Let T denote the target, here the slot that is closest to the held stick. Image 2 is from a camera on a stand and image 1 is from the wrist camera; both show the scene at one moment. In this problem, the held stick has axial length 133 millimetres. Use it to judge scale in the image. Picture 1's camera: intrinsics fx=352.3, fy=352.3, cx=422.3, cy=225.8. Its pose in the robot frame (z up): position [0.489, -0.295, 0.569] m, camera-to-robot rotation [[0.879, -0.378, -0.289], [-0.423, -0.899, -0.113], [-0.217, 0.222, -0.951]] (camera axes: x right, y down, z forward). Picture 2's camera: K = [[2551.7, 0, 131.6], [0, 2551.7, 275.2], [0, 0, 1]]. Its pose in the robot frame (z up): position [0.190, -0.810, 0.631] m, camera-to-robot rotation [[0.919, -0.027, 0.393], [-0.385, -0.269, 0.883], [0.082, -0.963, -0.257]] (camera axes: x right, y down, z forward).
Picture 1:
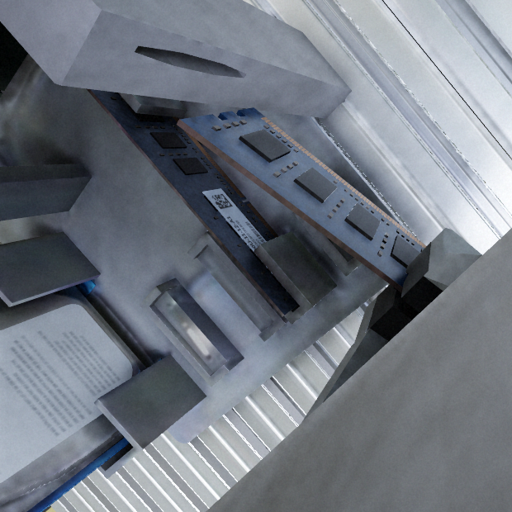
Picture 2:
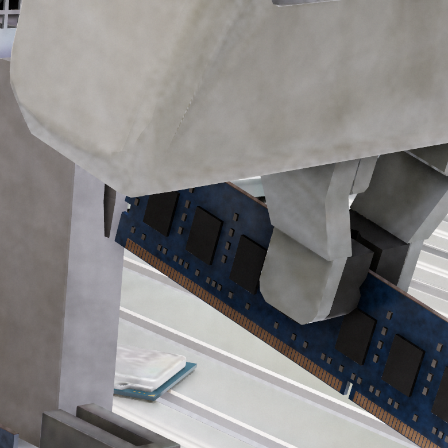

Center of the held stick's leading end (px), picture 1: (221, 114)
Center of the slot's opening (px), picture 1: (200, 64)
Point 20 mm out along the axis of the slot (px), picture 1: (255, 129)
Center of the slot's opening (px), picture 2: (111, 178)
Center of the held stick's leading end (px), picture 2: (130, 185)
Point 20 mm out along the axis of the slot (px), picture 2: (162, 196)
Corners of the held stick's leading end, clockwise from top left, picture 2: (142, 129), (146, 129), (118, 240), (114, 240)
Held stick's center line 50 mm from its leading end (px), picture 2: (275, 280)
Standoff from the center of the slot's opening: 12.1 mm
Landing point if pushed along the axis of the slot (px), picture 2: (99, 174)
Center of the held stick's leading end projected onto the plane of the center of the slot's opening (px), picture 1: (187, 75)

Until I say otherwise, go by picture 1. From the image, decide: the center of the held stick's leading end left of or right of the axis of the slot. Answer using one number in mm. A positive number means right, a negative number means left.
-3.8

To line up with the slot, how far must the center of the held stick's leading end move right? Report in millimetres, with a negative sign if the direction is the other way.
+3.8

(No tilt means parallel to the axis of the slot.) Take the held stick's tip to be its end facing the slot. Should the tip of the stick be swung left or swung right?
It should be swung right.

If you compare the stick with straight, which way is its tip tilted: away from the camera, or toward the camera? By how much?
Toward the camera, 9 degrees

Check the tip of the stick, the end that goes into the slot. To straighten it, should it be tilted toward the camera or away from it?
Away from it
